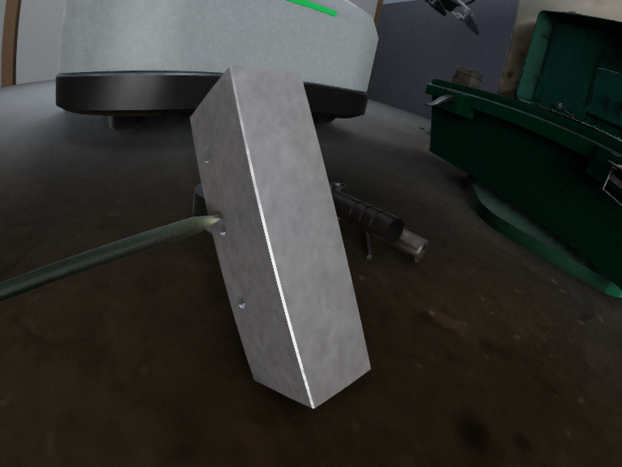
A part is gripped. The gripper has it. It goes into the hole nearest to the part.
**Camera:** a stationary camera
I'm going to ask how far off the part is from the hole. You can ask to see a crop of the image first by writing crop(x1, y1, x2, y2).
crop(140, 160, 250, 270)
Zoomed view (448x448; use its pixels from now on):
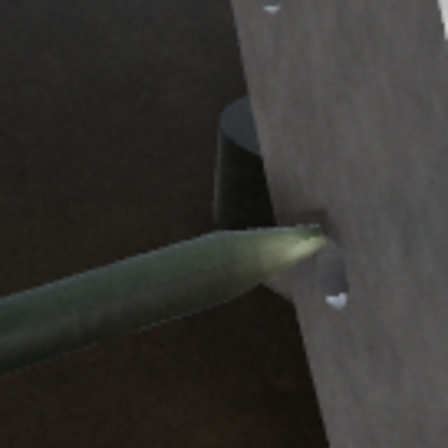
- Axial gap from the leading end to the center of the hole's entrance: 3 mm
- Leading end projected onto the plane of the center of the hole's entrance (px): (349, 231)
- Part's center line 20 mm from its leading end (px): (99, 305)

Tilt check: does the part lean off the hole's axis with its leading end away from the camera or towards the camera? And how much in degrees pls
Towards, 8.3°

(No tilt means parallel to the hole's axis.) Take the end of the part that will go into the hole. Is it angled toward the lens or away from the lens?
Toward the lens

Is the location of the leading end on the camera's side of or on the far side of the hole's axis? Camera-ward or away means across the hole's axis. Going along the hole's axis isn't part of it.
Camera's side

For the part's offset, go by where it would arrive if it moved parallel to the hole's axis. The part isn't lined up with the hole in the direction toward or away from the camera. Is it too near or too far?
Too near

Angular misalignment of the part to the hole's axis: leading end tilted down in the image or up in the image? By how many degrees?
Up, 5.3°

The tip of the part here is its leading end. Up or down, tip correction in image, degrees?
Down 5.3°
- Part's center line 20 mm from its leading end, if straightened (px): (99, 281)
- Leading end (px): (321, 236)
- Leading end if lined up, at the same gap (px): (304, 278)
